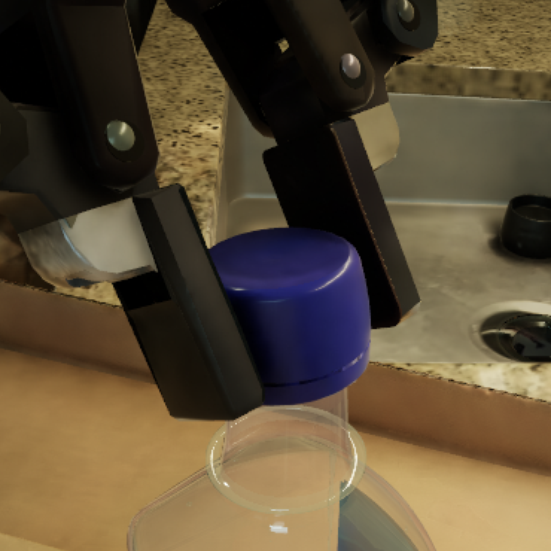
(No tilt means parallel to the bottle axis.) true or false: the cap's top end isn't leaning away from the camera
false

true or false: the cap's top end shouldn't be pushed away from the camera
true

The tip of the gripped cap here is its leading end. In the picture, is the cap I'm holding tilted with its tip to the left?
No
